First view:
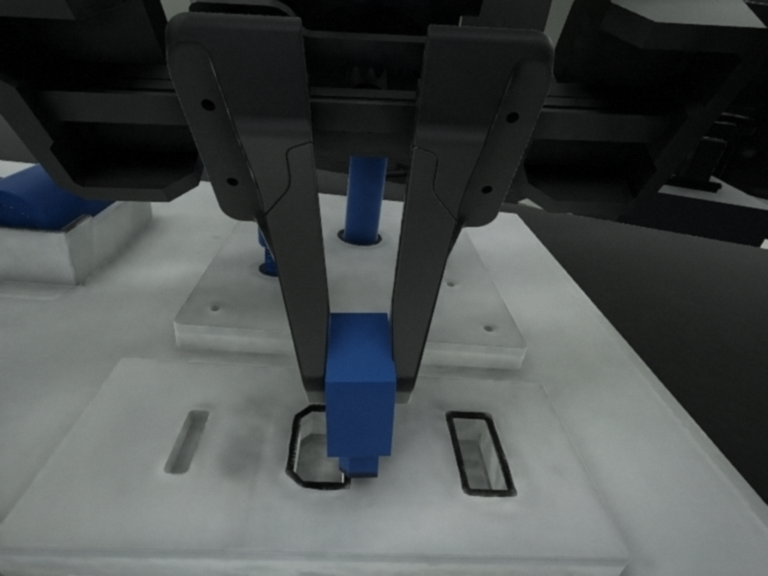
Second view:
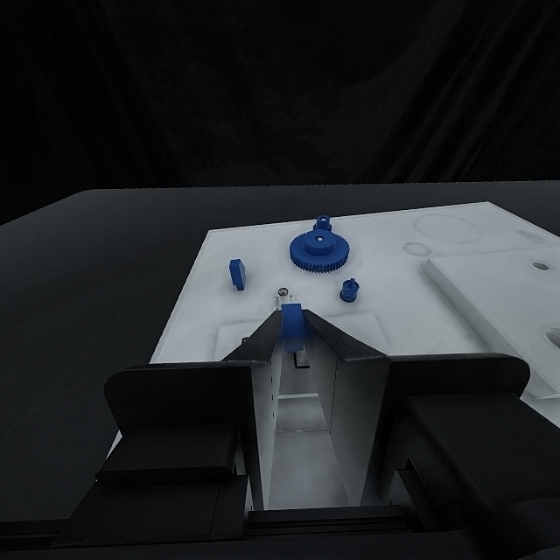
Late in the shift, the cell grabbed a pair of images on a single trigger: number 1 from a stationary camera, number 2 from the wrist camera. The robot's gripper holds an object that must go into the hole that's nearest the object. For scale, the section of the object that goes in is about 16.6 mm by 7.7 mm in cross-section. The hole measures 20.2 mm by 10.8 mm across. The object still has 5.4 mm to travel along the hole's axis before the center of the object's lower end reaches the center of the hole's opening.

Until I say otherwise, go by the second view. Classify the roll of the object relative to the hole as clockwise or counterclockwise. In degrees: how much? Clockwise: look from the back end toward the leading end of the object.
0.9° counterclockwise
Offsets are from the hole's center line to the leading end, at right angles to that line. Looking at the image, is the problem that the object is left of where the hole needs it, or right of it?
It's left of it.
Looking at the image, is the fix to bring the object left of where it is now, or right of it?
The fix is to bring it right.
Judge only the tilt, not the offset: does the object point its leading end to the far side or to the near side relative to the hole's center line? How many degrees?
0.7° to the far side
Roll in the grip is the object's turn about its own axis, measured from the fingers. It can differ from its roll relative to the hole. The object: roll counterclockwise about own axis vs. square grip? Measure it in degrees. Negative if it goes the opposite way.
1.3
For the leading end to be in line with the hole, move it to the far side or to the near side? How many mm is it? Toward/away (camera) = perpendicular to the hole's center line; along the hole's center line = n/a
4 mm to the near side
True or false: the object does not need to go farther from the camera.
True
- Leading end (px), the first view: (357, 444)
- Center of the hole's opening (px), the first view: (321, 442)
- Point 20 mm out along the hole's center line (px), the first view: (326, 375)
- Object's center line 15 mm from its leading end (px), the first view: (358, 391)
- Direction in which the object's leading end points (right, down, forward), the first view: [-0.04, 0.87, 0.49]
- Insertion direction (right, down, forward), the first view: [-0.12, 0.86, 0.50]
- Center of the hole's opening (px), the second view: (303, 349)
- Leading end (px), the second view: (291, 340)
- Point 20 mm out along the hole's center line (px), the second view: (303, 335)
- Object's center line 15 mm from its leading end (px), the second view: (291, 329)
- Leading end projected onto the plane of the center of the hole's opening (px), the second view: (291, 343)
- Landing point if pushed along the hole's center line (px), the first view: (355, 461)
